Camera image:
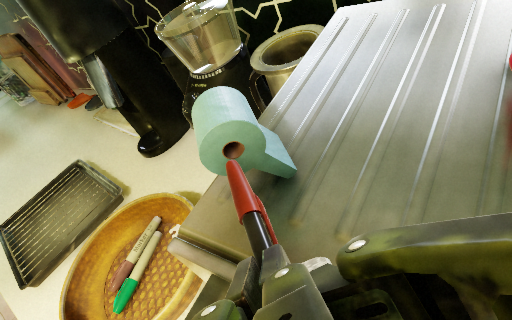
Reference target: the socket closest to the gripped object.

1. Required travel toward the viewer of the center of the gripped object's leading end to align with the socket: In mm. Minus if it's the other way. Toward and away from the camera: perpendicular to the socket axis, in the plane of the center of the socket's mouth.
-2
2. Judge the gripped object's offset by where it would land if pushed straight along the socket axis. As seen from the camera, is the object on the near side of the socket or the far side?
near
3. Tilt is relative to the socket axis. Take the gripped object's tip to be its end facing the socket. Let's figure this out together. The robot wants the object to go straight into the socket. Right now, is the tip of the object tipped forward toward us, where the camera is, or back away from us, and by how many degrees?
Forward toward us, 4 degrees.
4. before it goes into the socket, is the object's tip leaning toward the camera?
yes
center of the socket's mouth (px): (233, 150)
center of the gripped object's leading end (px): (231, 163)
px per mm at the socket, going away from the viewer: 1.4
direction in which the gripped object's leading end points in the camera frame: [-0.29, -0.65, 0.70]
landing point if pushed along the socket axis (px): (227, 149)
